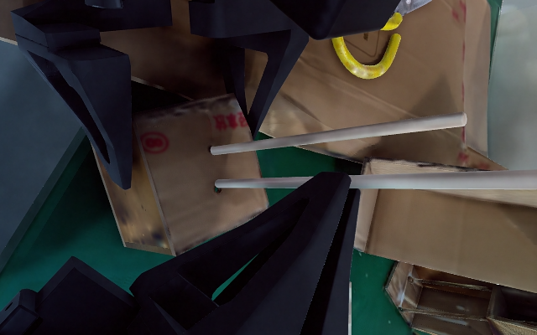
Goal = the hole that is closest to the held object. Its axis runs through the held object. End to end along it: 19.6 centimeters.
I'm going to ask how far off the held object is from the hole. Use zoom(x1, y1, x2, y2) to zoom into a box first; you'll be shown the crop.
zoom(170, 140, 270, 240)
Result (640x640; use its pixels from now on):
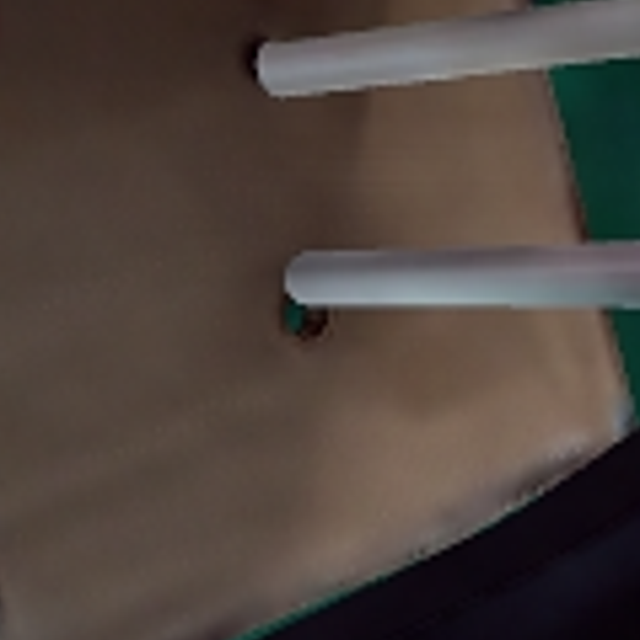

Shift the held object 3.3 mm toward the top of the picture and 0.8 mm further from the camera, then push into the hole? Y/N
No. That move goes the wrong way. Swing the held object's tail end 7° further from the camera, pivoting on its leading end. Shift the held object 3.3 mm toward the bottom of the picture and 0.8 mm further from the camera. Then guide it straight in.
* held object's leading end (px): [304, 278]
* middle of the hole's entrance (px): [307, 314]
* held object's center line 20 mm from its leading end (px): [414, 277]
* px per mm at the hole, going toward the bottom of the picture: 11.0
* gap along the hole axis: 0.8 mm
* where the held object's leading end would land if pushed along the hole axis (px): [299, 278]
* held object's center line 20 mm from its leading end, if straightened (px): [439, 276]
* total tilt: 7°
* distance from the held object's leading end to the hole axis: 3.4 mm
